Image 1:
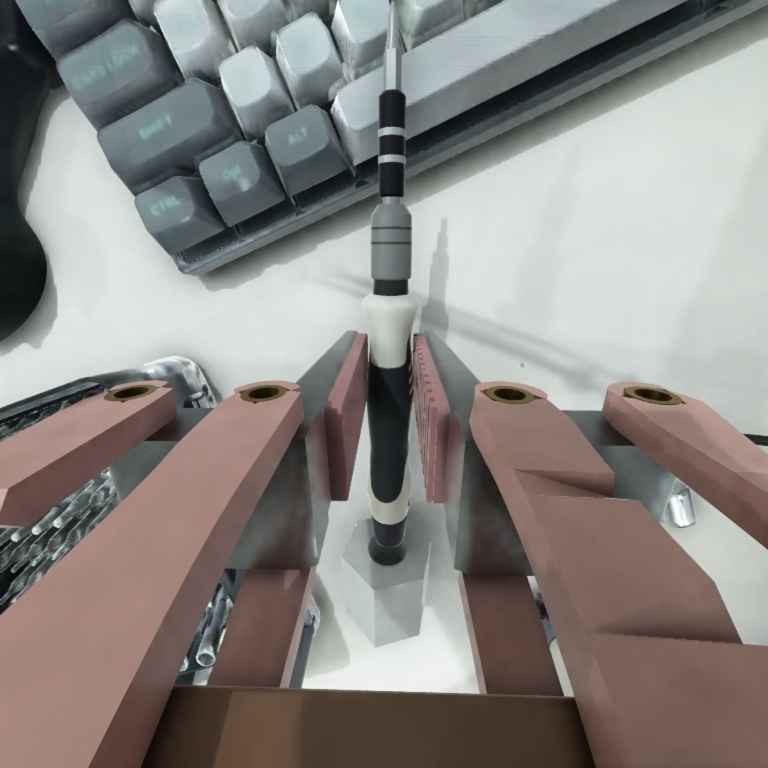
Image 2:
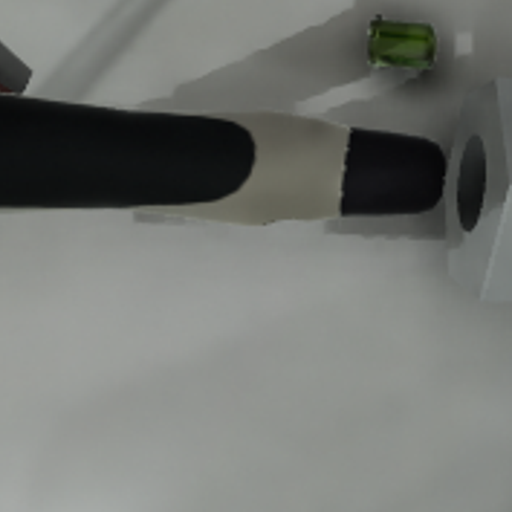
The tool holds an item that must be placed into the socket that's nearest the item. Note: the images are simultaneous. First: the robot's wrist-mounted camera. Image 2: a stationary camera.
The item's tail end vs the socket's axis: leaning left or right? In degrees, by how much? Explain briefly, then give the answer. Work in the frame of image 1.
Leading end at (389, 540)
50 mm back along its center line: (389, 429)
If it were straight, that would be at (389, 434)
The difference has a component of 0.0 px right
At about 3.02 px/mm, that's 0.0 / 3.02 = 0.0 mm
Its tail end leans asin(0.0 / 50) = 0° that way
Answer: 0°

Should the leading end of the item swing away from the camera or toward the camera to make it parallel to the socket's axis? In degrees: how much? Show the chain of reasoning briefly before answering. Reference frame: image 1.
Leading end at (389, 540)
50 mm back along its center line: (389, 429)
If it were straight, that would be at (389, 434)
The difference has a component of 5.5 px away from the camera
At about 1.72 px/mm, that's 5.5 / 1.72 = 3.2 mm
Its tail end leans asin(3.2 / 50) = 4° that way, so its leading end points toward the camera
Answer: away, 4°

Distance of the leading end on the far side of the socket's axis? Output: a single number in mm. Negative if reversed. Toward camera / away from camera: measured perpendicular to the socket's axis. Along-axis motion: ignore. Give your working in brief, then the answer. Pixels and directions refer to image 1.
Image 1: leading end at (389, 540), socket at (387, 547)
Image 2: leading end at (442, 176), socket at (470, 182)
Let g be the gap along the axis, d the offset away from image 1's camera, and s the offset to the right in image 1
s ≈ 0.5 mm
In image 1 it looks 2.5 mm out along the axis: 0.61 g + 0.79 d = 2.5
In image 2 it looks 4.5 mm out along the axis: 0.96 g + 0.27 d + 0.07 s = 4.5
Solving: g = 4.8 mm, d = -0.5 mm
Answer: -0.5
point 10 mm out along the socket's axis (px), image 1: (387, 529)
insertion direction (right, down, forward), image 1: [0.00, 0.90, 0.44]
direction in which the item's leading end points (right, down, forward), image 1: [0.00, 0.92, 0.38]
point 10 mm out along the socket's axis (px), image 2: (409, 178)
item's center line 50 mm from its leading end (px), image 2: (67, 155)
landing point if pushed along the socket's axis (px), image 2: (471, 178)
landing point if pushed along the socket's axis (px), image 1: (389, 548)

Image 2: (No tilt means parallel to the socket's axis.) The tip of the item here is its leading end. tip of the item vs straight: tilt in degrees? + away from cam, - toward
-4°

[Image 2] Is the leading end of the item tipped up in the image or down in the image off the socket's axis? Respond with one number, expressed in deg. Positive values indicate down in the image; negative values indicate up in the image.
-1
